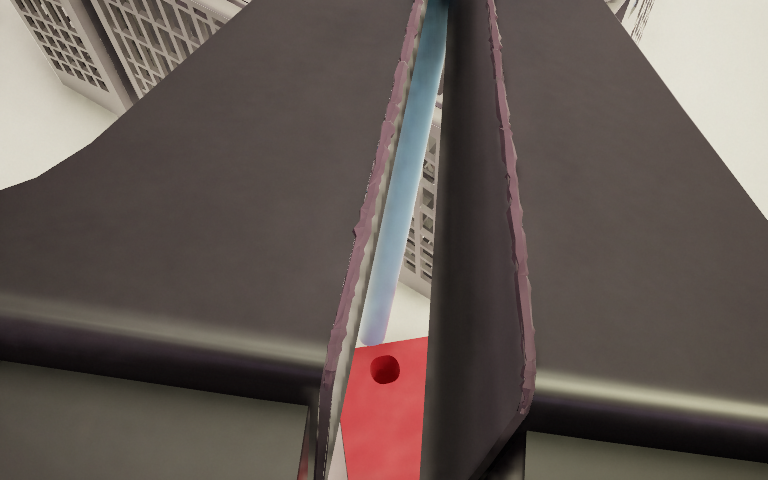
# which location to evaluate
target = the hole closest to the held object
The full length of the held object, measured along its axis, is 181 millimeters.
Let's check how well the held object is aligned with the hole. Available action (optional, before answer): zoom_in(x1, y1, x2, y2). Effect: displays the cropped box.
zoom_in(300, 270, 440, 410)
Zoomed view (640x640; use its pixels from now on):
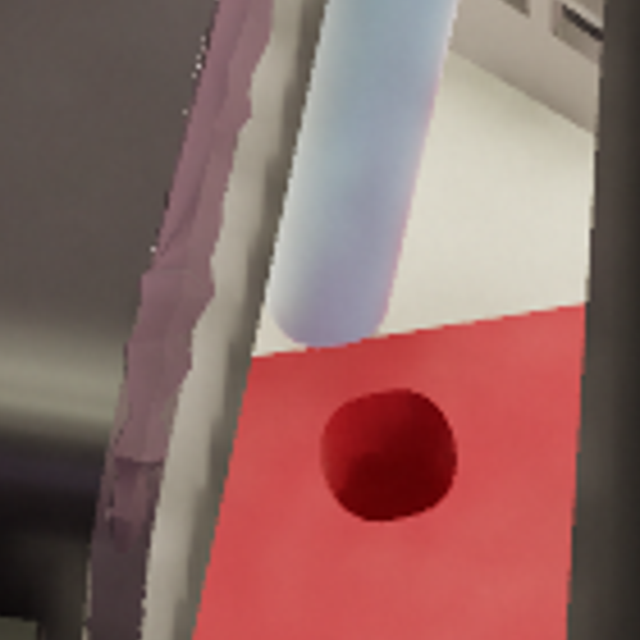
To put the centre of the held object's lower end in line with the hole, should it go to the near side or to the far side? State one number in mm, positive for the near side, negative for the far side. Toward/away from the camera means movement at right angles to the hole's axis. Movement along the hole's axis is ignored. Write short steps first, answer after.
Lower end at (326, 295), hole at (388, 455)
Gap along the axis ≈ 9.7 mm
Pushed straight in, it lands at (335, 351)
Its miss has a component of 111.1 px to the far side
Scale that way ≈ 15.08 px/mm
Offset = 111.1 / 15.08 = 7.4 mm
Final answer: 7.4
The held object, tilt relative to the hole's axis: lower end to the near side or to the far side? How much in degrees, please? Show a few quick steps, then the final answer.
Lower end at (326, 295)
30 mm back along its center line: (360, 122)
If it were straight, that would be at (293, 95)
The difference has a component of 35.3 px to the near side
At about 16.89 px/mm, that's 35.3 / 16.89 = 2.1 mm
Its upper end leans asin(2.1 / 30) = 4° that way, so its lower end points to the far side
Final answer: far side, 4°
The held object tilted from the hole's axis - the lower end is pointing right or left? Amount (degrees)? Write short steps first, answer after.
Lower end at (326, 295)
30 mm back along its center line: (360, 122)
If it were straight, that would be at (293, 95)
The difference has a component of 61.8 px right
At about 18.49 px/mm, that's 61.8 / 18.49 = 3.3 mm
Its upper end leans asin(3.3 / 30) = 6° that way, so its lower end points left
Final answer: left, 6°
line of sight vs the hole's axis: 19°
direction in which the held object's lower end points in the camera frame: [-0.07, 0.42, 0.91]
